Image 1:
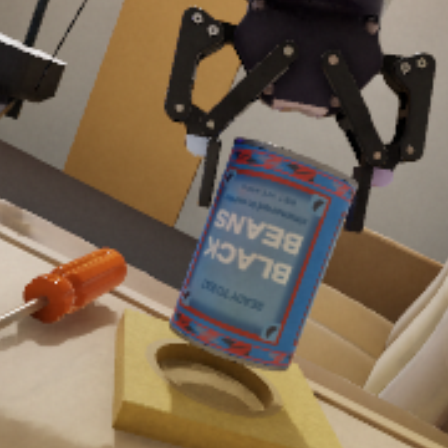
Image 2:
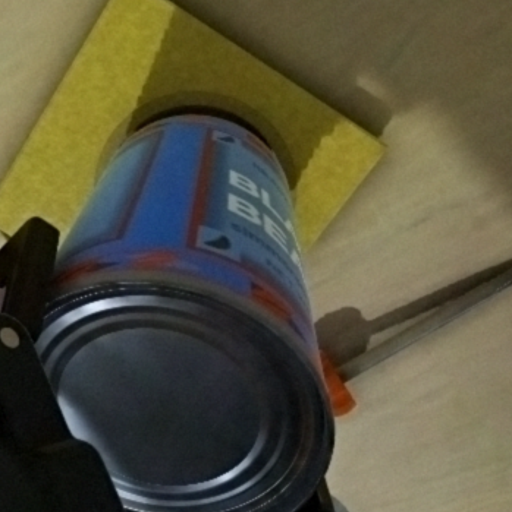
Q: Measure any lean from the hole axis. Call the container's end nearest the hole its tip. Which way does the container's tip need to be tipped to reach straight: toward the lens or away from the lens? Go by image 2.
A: Away from the lens, by 9°.
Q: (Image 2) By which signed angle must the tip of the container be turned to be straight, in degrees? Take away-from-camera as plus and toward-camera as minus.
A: +9°
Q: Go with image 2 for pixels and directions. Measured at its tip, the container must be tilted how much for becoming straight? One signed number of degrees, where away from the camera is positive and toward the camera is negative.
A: +9°
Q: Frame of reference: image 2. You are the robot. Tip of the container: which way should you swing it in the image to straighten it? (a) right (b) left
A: b
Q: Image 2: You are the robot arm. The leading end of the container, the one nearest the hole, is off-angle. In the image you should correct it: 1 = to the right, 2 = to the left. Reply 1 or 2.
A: 2
